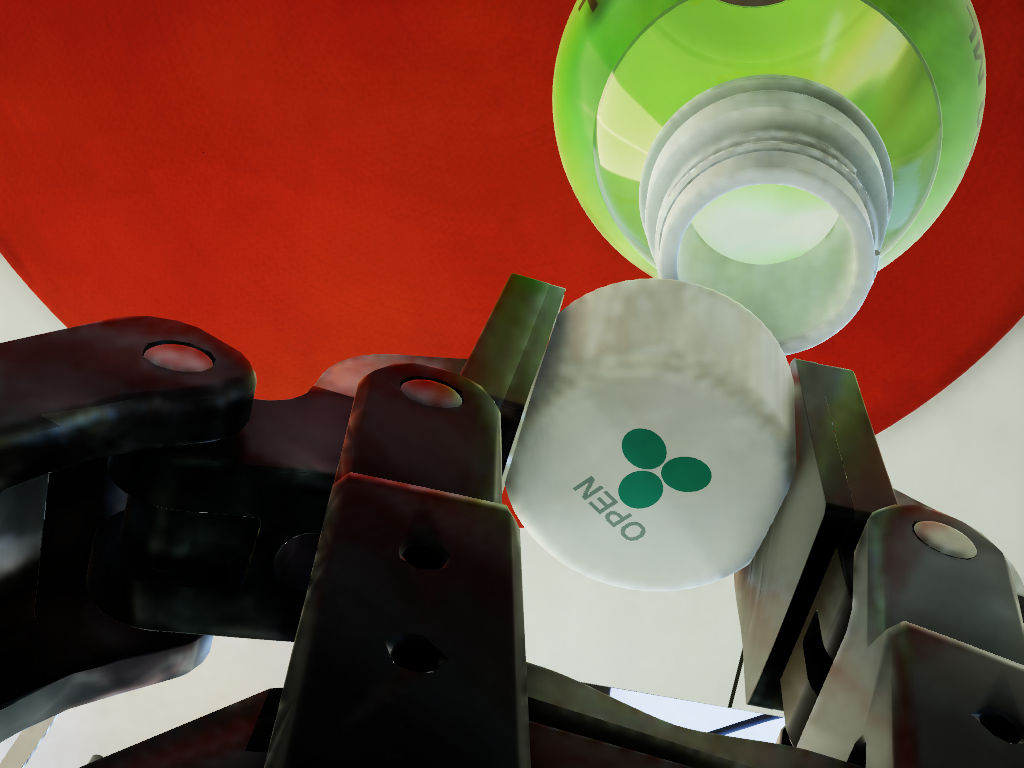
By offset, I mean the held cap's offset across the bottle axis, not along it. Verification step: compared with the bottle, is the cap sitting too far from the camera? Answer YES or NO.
YES

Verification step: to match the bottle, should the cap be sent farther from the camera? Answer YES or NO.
NO

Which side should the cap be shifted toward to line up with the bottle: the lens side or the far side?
the lens side

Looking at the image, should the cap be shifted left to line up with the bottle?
No
